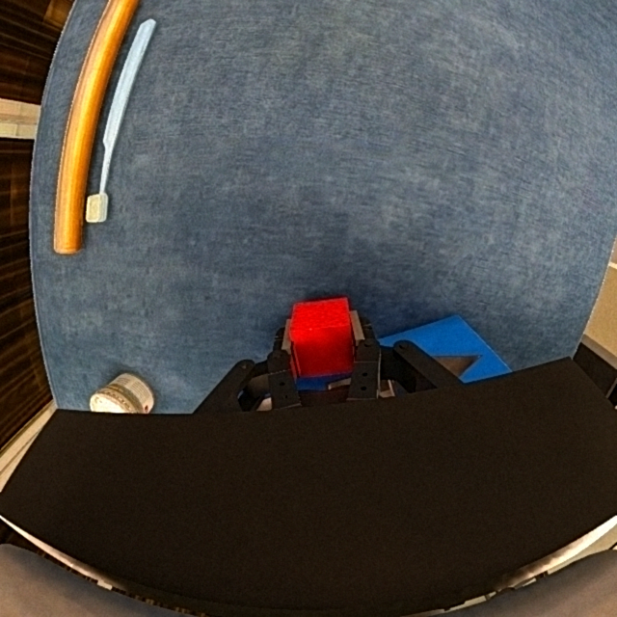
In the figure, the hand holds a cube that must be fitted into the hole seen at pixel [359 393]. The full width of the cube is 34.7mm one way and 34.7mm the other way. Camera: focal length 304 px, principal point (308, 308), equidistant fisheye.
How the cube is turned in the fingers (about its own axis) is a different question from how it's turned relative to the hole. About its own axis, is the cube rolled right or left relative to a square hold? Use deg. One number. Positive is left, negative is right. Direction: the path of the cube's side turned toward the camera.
2
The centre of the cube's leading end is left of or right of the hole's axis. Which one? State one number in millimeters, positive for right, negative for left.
-13
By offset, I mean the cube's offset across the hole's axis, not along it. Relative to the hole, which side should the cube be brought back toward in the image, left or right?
Right
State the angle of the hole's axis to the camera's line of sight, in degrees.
53
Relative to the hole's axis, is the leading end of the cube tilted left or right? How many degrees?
9° left
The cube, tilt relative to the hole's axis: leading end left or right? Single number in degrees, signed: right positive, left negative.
-9
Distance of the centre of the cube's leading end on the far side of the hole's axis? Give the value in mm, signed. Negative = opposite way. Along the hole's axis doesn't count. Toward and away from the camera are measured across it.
27
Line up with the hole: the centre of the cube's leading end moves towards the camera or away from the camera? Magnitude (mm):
27 mm towards
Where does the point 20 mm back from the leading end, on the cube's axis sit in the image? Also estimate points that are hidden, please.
(323, 333)
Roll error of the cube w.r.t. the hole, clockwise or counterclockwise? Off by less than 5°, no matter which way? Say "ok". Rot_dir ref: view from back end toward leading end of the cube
ok
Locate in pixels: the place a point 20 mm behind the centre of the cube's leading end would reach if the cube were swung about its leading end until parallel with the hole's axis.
(318, 332)
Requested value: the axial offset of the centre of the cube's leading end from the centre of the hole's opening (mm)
17
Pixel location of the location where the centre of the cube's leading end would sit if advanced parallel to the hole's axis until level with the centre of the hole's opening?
(334, 378)
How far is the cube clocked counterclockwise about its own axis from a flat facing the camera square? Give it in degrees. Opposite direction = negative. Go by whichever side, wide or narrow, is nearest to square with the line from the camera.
-5
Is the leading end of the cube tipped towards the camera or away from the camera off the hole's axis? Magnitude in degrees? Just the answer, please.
8° away
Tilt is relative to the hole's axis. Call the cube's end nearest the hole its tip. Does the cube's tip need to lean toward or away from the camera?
It needs to lean toward the camera.
